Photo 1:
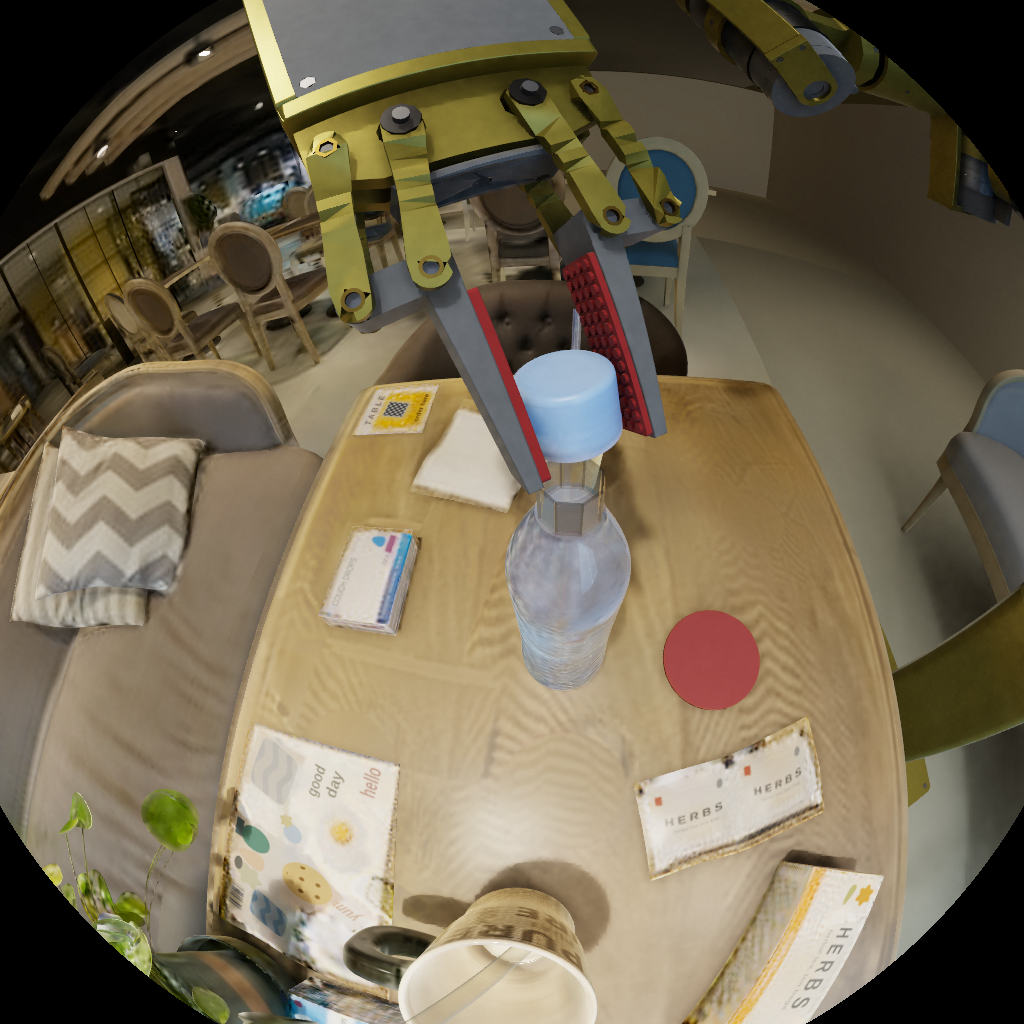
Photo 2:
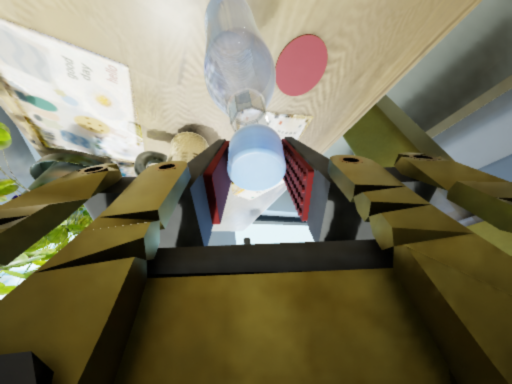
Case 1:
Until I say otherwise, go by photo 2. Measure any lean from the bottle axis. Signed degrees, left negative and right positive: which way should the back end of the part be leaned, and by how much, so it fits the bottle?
+5°
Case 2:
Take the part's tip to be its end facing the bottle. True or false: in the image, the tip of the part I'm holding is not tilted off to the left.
True
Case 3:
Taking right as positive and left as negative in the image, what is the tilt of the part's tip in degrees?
5°
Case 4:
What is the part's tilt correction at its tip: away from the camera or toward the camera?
The tip needs 9° toward the camera.
